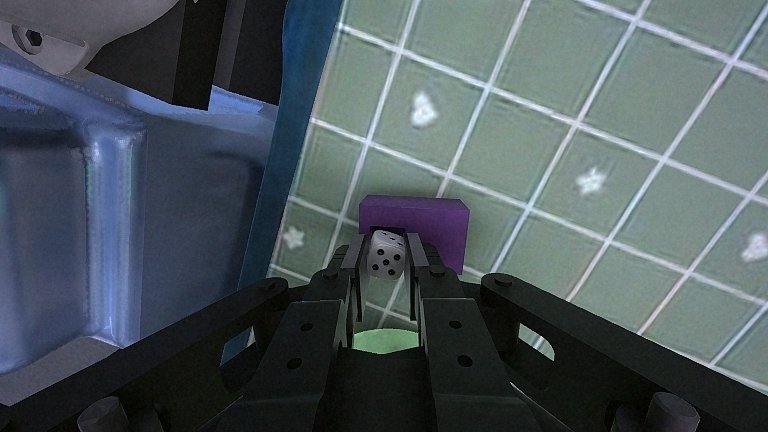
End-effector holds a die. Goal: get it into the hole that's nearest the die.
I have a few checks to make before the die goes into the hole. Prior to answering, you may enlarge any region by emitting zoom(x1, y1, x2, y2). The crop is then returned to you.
zoom(330, 200, 430, 300)
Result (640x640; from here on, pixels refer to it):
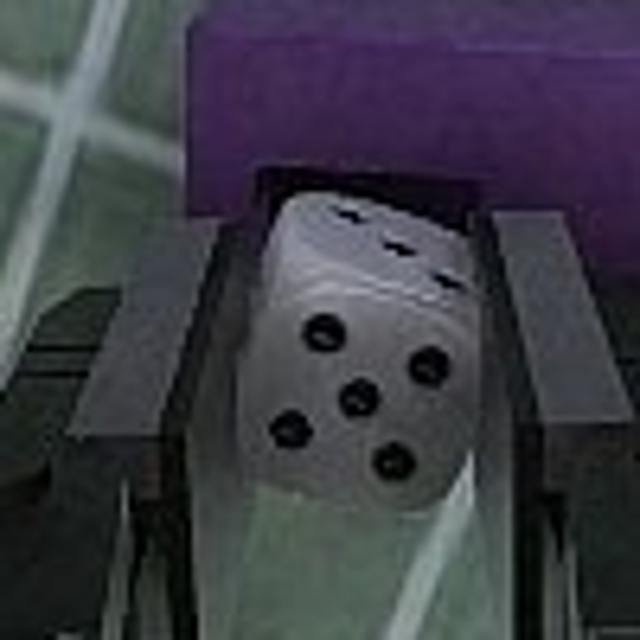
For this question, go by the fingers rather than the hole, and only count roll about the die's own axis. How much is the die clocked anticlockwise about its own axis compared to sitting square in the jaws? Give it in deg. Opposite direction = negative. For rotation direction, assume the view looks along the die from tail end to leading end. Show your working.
Across its leading end, its midline runs from (256, 272) to (465, 337)
Square in the fingers, that would run from (251, 307) to (471, 302)
So it's rolled about 20° clockwise
Final answer: -20
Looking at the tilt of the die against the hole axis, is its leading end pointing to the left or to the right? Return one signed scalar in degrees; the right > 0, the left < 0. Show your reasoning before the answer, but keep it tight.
Leading end at (361, 305)
10 mm back along its center line: (360, 356)
If it were straight, that would be at (348, 356)
The difference has a component of 11.5 px to the right
At about 13.63 px/mm, that's 11.5 / 13.63 = 0.8 mm
Its tail end leans asin(0.8 / 10) = 5° that way, so its leading end points to the left
Final answer: -5
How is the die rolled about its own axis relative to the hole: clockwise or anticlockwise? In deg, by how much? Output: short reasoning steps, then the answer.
Across its leading end, its midline runs from (256, 272) to (465, 337)
Matched to the hole, that would run from (251, 301) to (471, 309)
So it's rolled about 16° clockwise
Final answer: 16 degrees clockwise
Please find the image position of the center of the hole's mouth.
(363, 281)
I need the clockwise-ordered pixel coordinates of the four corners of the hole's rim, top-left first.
(252, 165), (484, 179), (472, 394), (248, 378)
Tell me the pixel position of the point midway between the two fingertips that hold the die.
(359, 375)
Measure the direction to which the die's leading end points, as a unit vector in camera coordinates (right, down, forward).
[0.01, -0.26, 0.96]
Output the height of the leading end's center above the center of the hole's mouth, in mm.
1.2
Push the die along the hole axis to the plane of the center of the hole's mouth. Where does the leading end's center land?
(362, 299)
